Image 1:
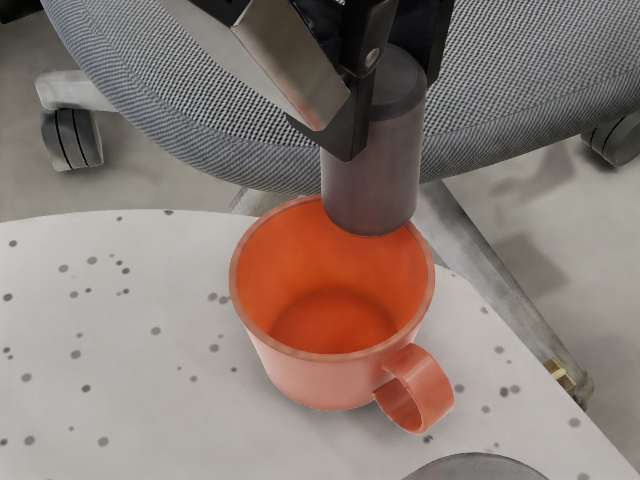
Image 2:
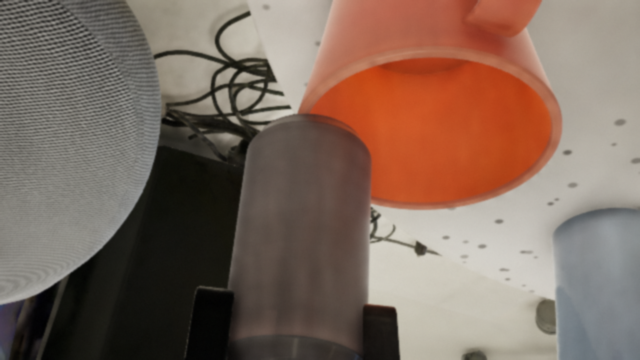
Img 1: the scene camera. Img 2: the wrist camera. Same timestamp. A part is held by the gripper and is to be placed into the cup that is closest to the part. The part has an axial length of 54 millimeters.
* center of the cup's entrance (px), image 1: x=331, y=271
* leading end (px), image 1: x=369, y=206
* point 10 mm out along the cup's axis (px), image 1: x=330, y=250
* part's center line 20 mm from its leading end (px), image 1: x=370, y=161
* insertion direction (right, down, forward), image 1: [0.03, 0.61, 0.79]
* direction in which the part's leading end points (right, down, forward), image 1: [0.02, 0.61, 0.79]
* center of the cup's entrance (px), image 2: x=425, y=142
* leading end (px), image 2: x=310, y=146
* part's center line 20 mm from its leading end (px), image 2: x=304, y=223
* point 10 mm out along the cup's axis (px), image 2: x=426, y=180
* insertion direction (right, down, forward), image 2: [0.05, -0.83, 0.55]
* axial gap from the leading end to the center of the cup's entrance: 0.1 mm
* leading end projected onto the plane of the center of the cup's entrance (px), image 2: x=310, y=145
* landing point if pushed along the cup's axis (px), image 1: x=369, y=207
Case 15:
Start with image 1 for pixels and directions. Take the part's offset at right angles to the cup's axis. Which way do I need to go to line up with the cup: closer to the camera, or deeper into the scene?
Closer to the camera.
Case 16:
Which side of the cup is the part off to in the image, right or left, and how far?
Right, 11.0 mm
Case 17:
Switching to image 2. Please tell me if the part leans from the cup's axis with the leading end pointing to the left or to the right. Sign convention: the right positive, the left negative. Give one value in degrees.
0
